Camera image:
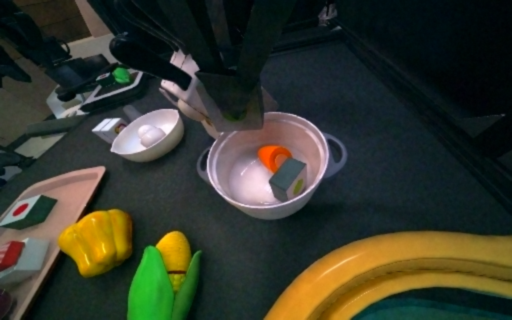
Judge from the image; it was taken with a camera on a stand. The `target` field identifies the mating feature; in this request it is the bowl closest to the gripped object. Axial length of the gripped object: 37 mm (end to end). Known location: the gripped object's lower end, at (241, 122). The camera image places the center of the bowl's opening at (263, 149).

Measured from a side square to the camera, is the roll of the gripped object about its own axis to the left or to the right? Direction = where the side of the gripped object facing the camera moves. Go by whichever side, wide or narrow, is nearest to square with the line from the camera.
Left
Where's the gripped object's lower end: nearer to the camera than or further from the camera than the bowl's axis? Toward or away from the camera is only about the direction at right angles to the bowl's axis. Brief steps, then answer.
Bottom at (241, 122), bowl at (263, 149)
Gap along the axis ≈ 35.4 mm
Pushed straight in, it lands at (250, 150)
Its miss has a component of 2.4 px further from the camera
Scale that way ≈ 0.76 px/mm
Offset = 2.4 / 0.76 = 3.2 mm
Answer: Further
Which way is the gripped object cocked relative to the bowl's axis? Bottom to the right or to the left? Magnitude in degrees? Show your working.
Bottom at (241, 122)
10 mm back along its center line: (238, 111)
If it were straight, that would be at (238, 111)
The difference has a component of 0.4 px to the right
At about 1.33 px/mm, that's 0.4 / 1.33 = 0.3 mm
Its upper end leans asin(0.3 / 10) = 2° that way, so its bottom points to the left
Answer: Left, 2°
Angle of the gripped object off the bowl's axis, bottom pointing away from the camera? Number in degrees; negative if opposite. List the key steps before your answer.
If it were straight, the gripped object would be seen about 54° from end-on
It's seen about 53° from end-on
Its upper end leans 54 - 53 = 1° nearer to the camera, so its bottom points further from the camera
Answer: 1
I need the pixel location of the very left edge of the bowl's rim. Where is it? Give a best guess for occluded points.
(208, 165)
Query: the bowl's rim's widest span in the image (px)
119 px
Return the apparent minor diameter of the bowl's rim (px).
91 px
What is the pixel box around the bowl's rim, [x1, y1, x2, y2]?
[208, 113, 326, 206]
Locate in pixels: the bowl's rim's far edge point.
(253, 116)
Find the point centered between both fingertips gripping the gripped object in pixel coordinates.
(235, 103)
